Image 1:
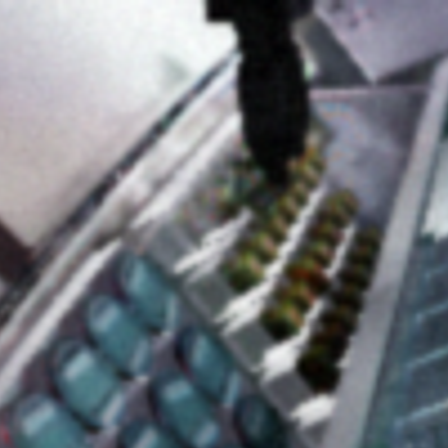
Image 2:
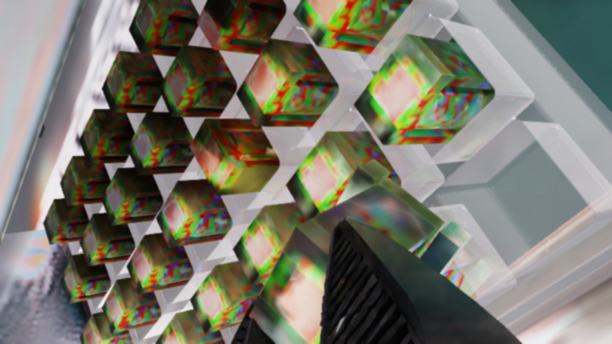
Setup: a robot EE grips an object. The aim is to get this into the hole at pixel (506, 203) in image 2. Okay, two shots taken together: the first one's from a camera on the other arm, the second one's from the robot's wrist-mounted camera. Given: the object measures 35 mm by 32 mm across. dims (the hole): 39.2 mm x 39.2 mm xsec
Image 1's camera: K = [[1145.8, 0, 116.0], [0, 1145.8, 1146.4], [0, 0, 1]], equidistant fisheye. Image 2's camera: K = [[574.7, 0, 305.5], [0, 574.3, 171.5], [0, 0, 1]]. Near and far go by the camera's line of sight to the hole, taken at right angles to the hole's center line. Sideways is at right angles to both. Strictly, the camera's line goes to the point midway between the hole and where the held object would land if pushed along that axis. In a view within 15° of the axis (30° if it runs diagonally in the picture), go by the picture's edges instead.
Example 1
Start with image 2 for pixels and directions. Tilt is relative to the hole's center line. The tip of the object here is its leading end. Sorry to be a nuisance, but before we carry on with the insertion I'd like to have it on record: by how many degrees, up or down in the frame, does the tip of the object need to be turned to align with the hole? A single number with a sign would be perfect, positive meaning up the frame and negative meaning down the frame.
-13°

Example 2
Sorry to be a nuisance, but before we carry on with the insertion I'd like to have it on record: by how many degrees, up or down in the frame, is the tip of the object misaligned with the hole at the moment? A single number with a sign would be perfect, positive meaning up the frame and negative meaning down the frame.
+13°

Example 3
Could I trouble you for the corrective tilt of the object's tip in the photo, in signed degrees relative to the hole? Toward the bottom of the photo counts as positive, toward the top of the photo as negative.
+13°

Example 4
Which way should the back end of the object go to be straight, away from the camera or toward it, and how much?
Away from the camera, 7 degrees.

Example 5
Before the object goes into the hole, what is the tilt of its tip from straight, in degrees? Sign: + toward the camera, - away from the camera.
-7°

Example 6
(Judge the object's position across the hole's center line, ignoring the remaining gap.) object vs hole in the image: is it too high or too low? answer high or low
low

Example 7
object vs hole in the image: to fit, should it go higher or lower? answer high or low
high

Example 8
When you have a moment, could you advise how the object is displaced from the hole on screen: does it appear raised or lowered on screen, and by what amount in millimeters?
Lowered, 2.3 mm

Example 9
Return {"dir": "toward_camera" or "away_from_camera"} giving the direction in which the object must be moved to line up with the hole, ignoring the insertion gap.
{"dir": "toward_camera"}

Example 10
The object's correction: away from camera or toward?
Toward the camera.

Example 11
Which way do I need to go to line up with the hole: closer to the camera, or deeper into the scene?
Closer to the camera.

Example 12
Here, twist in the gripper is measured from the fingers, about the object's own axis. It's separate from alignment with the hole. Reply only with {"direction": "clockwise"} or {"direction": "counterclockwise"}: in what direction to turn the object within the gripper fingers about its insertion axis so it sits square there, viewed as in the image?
{"direction": "clockwise"}

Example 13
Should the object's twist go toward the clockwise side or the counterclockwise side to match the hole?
clockwise

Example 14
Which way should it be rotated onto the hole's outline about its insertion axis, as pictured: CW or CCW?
CW
